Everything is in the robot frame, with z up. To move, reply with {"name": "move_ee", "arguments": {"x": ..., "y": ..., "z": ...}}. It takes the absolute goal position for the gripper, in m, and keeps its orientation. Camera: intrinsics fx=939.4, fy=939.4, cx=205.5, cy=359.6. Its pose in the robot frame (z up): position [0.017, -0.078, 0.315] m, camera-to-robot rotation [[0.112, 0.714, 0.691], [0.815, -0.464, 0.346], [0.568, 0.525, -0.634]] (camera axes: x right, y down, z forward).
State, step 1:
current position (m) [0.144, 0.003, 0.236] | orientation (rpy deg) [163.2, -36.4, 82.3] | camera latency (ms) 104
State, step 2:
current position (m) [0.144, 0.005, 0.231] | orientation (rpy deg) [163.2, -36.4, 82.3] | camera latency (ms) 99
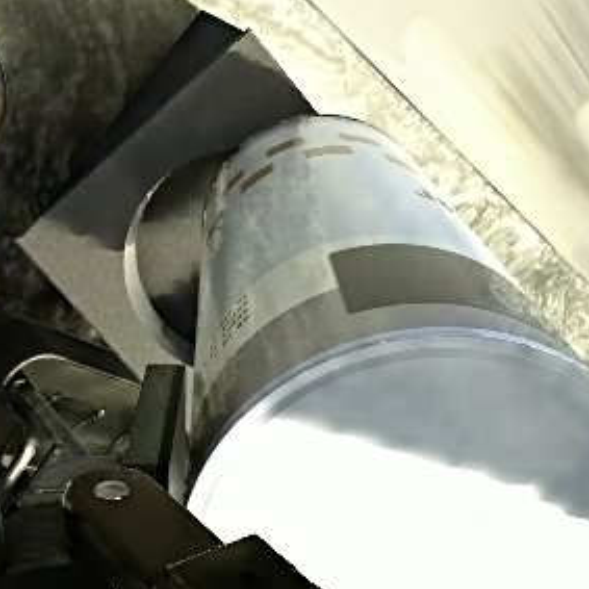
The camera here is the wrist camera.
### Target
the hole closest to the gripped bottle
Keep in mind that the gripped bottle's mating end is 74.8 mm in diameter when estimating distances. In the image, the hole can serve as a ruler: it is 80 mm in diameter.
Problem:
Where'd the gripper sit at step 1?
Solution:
[0.144, 0.003, 0.236]
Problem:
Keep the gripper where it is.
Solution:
{"name": "move_ee", "arguments": {"x": 0.144, "y": 0.005, "z": 0.231}}
